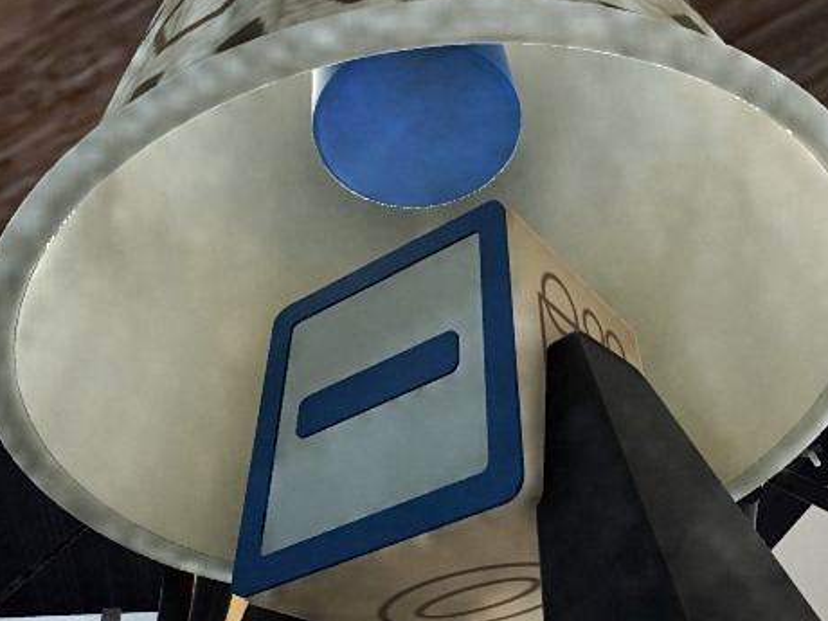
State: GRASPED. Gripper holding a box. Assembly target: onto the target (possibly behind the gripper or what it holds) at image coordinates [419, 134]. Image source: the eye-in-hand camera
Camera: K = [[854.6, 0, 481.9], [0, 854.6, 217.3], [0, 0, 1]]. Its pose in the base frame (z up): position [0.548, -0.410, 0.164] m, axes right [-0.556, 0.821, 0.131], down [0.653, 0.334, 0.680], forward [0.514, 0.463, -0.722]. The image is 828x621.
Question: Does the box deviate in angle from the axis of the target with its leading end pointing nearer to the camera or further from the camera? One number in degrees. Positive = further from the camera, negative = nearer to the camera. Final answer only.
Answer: -5
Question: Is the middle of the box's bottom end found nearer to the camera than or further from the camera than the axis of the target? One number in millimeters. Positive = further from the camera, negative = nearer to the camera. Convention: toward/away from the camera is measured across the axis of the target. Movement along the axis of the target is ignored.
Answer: +0.3
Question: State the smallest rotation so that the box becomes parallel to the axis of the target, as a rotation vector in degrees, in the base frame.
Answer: [1, -6, 0]
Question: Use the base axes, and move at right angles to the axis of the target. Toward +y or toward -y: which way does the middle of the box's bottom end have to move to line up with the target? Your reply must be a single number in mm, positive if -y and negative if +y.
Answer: +2.2
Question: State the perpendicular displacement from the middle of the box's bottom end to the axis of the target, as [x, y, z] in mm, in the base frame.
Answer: [1.3, -2.2, 0.0]
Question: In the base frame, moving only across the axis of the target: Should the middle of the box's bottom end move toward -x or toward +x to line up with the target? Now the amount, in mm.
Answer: +x, 1.3 mm
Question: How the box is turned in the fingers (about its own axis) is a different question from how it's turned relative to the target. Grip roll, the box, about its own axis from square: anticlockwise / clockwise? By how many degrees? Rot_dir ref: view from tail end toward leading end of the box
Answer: clockwise, 10 deg
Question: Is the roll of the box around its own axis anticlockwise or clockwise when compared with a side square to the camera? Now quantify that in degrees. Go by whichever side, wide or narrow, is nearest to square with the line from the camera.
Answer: anticlockwise, 31 deg
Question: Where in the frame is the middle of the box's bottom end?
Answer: (465, 322)
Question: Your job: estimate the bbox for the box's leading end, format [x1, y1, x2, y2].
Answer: [270, 192, 640, 415]
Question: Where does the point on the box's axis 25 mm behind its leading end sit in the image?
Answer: (487, 545)
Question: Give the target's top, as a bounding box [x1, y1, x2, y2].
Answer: [311, 43, 522, 211]
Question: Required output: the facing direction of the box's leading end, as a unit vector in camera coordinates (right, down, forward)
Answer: [-0.09, -0.75, 0.66]
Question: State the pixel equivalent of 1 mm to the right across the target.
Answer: 7.1
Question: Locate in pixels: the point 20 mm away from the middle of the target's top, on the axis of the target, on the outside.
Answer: (431, 232)
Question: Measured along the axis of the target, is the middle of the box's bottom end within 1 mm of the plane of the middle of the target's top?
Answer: no
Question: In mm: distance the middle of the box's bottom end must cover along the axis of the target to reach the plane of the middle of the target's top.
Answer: 34.6 mm
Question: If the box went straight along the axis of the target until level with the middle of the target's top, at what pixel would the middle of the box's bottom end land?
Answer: (437, 134)
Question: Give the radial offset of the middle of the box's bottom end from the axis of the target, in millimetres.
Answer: 2.5 mm
